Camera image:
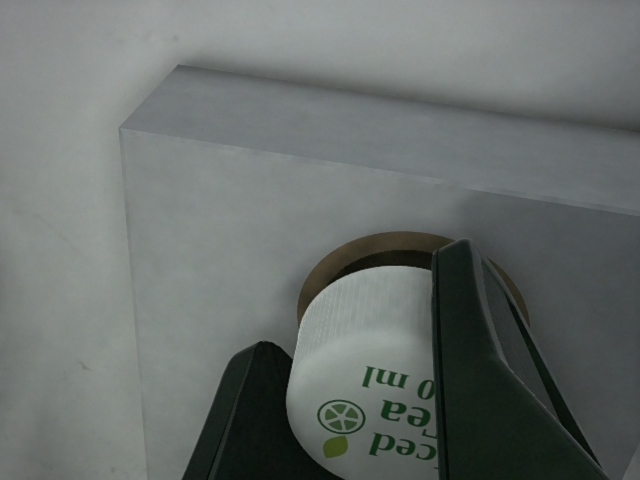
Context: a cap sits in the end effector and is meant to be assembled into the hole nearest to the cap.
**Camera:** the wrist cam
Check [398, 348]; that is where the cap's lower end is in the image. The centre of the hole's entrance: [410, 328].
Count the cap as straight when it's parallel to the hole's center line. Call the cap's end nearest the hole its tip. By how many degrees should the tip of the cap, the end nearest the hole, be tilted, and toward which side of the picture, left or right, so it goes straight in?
3.5° to the right
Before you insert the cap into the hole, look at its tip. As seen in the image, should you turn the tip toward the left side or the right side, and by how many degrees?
The right side, 3.5 degrees
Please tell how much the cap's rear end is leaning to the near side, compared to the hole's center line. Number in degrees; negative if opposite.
0.8
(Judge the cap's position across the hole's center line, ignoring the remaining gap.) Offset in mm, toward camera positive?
4.7 mm
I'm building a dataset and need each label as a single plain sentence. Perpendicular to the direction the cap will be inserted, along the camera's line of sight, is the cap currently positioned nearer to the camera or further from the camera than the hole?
It is positioned nearer to the camera.
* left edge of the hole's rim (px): [316, 313]
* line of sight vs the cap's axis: 41.0 degrees
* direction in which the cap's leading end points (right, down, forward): [0.13, -0.54, 0.83]
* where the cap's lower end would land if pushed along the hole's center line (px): [405, 305]
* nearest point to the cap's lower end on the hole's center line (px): [403, 372]
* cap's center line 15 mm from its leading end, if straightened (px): [387, 421]
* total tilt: 3.6 degrees
